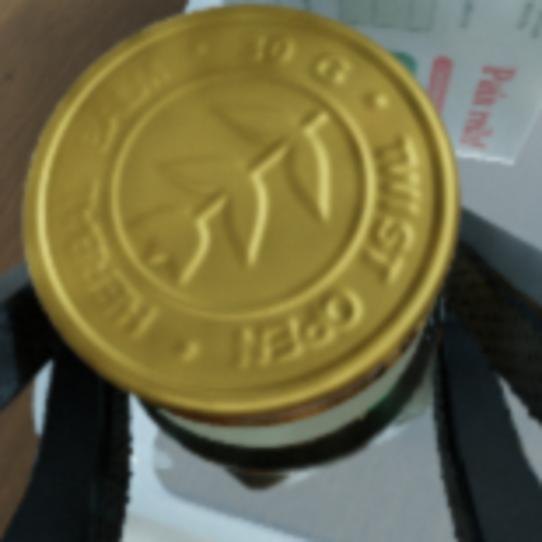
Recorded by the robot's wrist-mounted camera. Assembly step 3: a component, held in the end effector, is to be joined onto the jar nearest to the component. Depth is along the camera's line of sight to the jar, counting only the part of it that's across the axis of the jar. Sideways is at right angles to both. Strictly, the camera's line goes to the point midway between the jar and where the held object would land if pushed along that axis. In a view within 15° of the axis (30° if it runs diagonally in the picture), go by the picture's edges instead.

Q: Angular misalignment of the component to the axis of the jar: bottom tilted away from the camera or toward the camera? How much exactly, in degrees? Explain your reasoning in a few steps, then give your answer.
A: If it were straight, the component would be seen about 23° from end-on
It's seen about 20° from end-on
Its top leans 23 - 20 = 3° toward the camera, so its bottom points away from the camera
=> Away, 3°
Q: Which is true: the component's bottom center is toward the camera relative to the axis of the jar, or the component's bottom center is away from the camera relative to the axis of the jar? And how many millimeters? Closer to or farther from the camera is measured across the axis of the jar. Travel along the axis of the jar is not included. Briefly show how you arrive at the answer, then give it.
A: Bottom at (249, 221), jar at (264, 272)
Gap along the axis ≈ 5.0 mm
Pushed straight on, it lands at (256, 238)
Its miss has a component of 34.8 px away from the camera
Scale that way ≈ 8.69 px/mm
Offset = 34.8 / 8.69 = 4.0 mm
=> Away, 4.0 mm
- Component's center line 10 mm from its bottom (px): (237, 185)
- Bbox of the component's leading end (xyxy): [56, 52, 448, 427]
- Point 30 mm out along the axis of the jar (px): (207, 141)
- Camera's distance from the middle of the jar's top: 7.2 cm
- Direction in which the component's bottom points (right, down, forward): [0.06, 0.34, 0.94]
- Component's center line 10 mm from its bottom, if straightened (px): (233, 181)
